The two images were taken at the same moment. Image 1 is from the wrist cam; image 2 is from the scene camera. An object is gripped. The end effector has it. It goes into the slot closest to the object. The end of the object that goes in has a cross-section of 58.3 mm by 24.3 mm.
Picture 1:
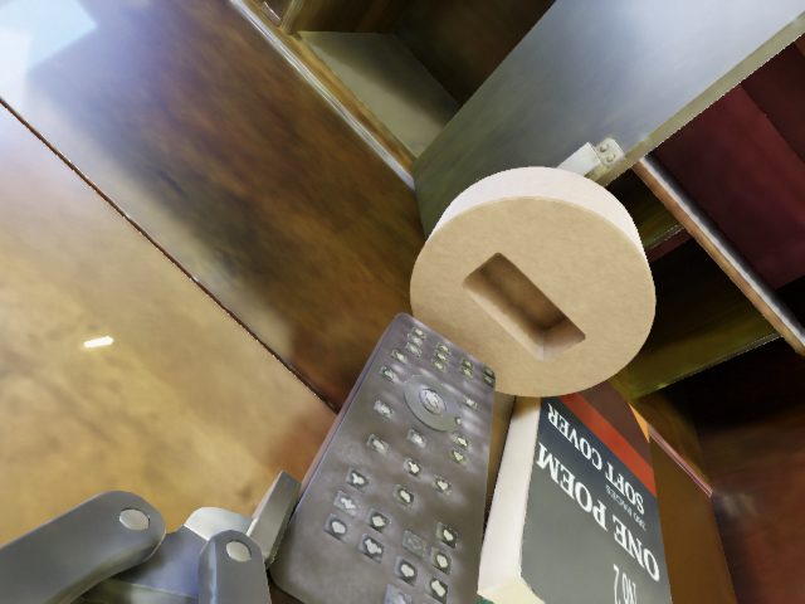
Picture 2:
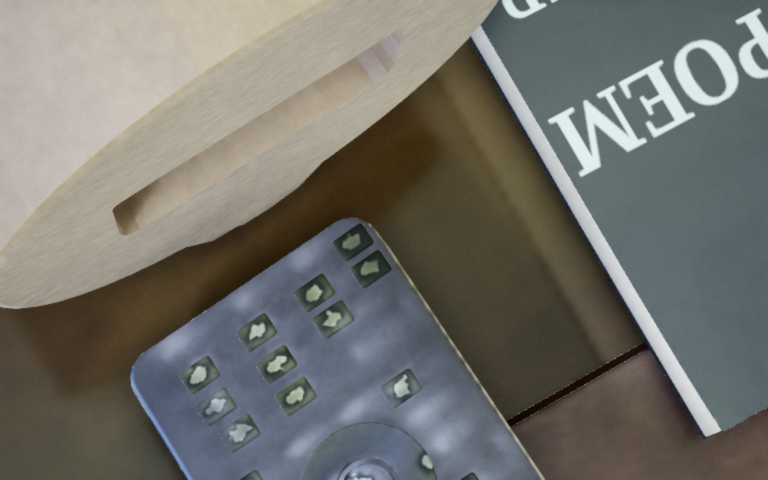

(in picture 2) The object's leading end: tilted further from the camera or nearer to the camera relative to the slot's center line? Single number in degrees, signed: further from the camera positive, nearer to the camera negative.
7
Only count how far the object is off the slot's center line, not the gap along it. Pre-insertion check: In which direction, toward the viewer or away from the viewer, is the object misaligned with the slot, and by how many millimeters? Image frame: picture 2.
Away from the viewer, 39.7 mm
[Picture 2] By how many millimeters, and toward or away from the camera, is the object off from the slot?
39.7 mm away from the camera.
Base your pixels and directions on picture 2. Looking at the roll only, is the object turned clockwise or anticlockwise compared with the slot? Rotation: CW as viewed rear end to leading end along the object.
anticlockwise
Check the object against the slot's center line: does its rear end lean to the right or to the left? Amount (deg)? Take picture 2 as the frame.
0°
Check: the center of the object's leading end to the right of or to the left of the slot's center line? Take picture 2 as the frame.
left
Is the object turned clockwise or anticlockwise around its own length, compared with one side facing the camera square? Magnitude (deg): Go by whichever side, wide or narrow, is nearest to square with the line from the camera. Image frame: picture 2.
anticlockwise, 6°
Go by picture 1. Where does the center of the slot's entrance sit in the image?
(522, 310)
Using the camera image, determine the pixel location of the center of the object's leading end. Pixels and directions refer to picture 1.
(437, 354)
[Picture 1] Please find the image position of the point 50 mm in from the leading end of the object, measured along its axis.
(417, 420)
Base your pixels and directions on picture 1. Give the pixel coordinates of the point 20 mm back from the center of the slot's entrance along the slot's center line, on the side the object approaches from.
(518, 334)
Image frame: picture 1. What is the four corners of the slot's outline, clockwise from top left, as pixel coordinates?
(457, 283), (499, 249), (588, 337), (541, 363)
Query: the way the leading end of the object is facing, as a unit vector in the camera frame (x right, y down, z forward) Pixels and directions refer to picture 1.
[0.23, -0.44, 0.87]
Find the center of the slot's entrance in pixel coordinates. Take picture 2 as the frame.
(259, 136)
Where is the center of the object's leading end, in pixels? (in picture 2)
(250, 296)
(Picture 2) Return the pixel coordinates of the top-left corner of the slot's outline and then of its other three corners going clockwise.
(111, 207), (404, 26), (392, 72), (121, 240)
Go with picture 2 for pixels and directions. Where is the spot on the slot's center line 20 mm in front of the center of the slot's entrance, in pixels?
(318, 224)
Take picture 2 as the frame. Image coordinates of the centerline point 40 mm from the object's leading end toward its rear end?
(354, 457)
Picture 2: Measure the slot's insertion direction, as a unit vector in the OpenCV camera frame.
[-0.55, -0.82, 0.14]
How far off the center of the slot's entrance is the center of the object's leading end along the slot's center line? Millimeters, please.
18.1 mm
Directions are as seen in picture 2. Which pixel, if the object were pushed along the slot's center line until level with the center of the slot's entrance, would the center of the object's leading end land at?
(202, 223)
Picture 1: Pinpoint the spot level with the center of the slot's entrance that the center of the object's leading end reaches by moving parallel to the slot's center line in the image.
(445, 333)
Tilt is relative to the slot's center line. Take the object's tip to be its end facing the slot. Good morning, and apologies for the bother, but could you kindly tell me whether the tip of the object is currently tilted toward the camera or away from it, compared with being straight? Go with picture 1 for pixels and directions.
Away
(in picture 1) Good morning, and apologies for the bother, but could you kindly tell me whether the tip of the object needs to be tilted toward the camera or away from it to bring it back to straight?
Toward
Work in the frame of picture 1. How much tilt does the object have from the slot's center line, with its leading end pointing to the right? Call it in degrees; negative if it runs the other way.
-3
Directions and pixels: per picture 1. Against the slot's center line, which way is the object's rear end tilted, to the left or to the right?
right
